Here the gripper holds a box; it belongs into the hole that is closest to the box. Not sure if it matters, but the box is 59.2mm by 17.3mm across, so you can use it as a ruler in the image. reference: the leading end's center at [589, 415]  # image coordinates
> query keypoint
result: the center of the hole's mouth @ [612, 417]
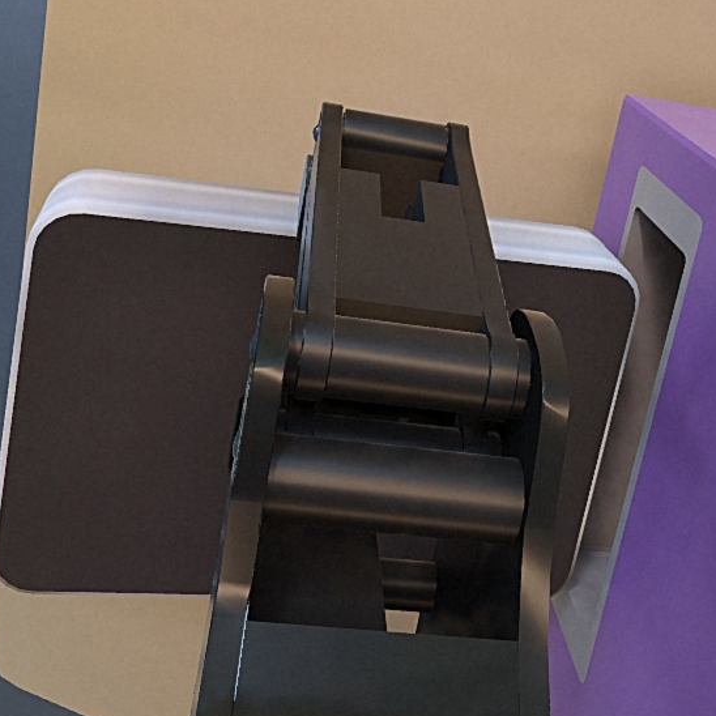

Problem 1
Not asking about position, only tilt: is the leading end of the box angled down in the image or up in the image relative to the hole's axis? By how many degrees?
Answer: Up, 1°
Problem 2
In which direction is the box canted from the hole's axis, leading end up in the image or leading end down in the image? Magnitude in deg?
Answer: Up, 1°
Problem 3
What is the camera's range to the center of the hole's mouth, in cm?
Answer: 17.4 cm
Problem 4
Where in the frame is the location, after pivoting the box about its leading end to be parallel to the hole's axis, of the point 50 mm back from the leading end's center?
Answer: [286, 387]
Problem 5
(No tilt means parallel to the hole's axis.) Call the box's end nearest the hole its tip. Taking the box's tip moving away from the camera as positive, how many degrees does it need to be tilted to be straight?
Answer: -2°
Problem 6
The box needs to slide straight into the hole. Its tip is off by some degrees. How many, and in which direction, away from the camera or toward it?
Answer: 2 degrees, away from the camera.
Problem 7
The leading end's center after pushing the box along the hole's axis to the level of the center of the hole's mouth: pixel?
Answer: [594, 416]
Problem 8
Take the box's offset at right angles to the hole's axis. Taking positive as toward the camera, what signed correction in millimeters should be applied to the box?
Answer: +7.9 mm
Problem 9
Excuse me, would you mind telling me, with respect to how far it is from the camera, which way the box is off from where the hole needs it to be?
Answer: Too far from the camera
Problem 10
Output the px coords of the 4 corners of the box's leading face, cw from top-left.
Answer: [607, 243], [647, 285], [570, 593], [539, 527]
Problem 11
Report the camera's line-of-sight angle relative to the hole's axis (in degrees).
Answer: 68°
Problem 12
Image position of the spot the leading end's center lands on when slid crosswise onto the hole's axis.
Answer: [607, 417]
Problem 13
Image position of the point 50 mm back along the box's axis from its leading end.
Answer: [286, 394]
